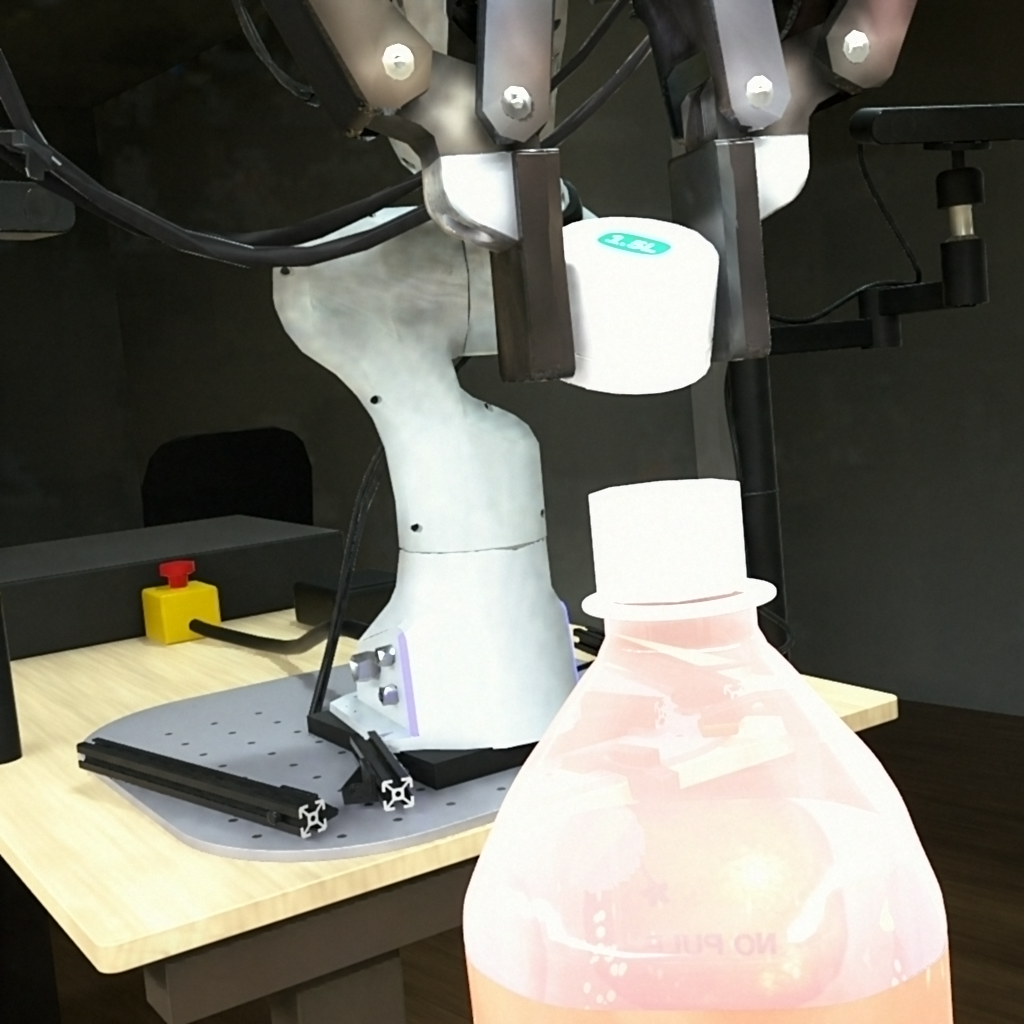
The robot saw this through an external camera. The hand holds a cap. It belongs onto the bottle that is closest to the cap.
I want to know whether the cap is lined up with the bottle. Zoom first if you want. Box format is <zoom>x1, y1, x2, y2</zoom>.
<zoom>460, 170, 830, 540</zoom>
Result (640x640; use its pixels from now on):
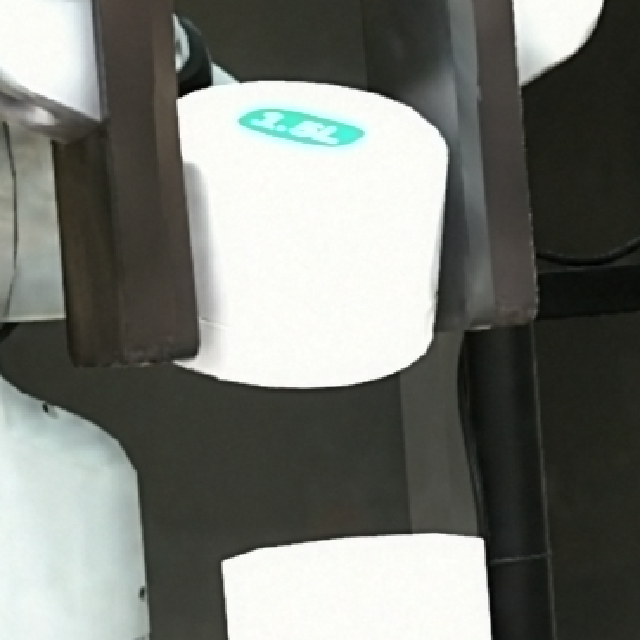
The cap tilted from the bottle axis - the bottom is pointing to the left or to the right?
left
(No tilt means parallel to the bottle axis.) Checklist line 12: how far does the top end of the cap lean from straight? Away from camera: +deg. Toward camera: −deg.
-25.4°
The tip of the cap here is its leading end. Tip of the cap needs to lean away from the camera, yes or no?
No
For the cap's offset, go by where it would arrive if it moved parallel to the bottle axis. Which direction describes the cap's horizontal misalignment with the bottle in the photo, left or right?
Left
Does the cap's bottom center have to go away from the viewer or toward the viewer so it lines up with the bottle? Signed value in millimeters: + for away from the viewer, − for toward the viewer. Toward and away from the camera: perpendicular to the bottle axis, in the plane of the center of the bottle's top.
-14.1
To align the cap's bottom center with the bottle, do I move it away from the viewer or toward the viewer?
toward
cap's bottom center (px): (280, 324)
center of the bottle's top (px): (352, 550)
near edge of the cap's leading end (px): (271, 391)
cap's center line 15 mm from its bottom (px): (292, 189)
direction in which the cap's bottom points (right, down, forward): [-0.04, 0.85, 0.53]
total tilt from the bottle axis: 27.0 degrees
